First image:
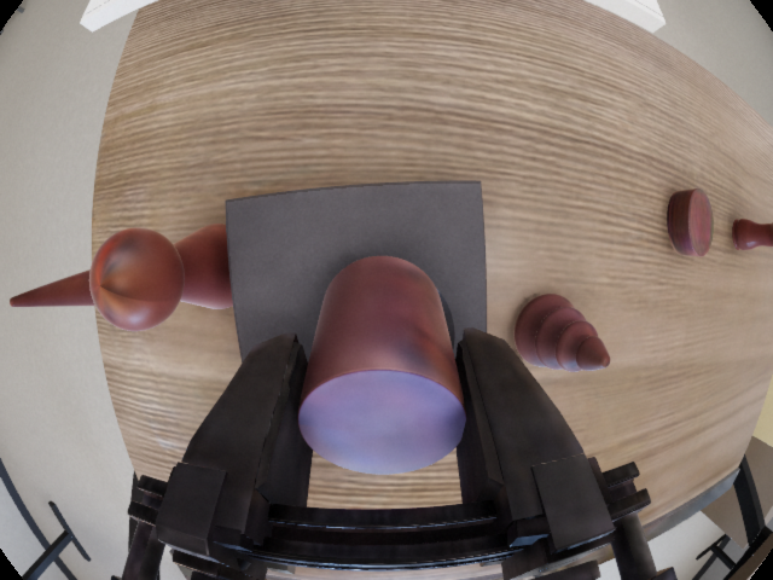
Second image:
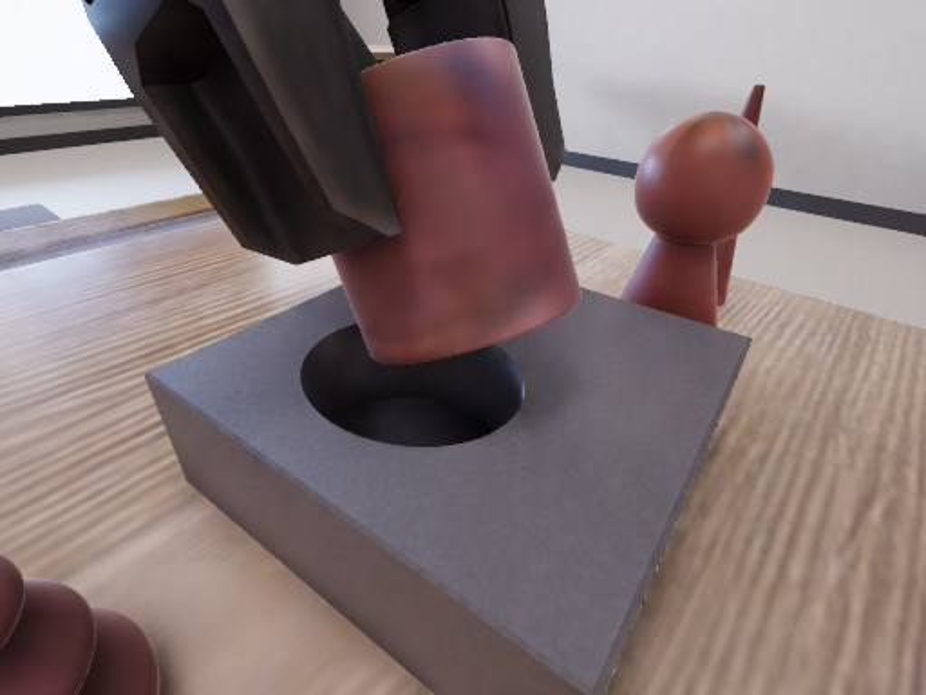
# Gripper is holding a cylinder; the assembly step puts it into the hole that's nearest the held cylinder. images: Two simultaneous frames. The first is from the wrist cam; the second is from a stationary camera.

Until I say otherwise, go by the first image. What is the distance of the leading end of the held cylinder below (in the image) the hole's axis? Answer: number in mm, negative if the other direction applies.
-10
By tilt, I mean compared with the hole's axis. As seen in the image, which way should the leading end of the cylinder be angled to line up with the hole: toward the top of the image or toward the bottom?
bottom
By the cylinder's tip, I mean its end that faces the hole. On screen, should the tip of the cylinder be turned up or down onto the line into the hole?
down
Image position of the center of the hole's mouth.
(397, 339)
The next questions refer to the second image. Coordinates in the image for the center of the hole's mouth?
(411, 370)
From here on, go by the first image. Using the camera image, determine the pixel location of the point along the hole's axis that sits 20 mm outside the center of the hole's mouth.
(402, 358)
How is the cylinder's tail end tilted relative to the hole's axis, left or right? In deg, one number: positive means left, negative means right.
1
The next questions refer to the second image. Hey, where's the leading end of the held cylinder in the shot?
(471, 326)
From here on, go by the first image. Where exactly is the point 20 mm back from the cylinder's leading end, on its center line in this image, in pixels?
(381, 365)
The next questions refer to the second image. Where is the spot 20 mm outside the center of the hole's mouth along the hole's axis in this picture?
(407, 278)
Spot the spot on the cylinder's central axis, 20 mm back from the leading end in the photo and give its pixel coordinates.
(437, 218)
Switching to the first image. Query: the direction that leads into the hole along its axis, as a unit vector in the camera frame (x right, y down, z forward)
[-0.03, -0.13, 0.99]
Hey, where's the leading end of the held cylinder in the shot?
(382, 316)
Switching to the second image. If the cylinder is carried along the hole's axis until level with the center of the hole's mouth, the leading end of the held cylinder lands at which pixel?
(469, 379)
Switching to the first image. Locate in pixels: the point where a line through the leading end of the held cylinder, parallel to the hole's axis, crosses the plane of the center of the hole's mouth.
(381, 309)
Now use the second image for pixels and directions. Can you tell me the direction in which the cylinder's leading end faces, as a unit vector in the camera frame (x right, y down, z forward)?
[0.30, 0.92, 0.25]
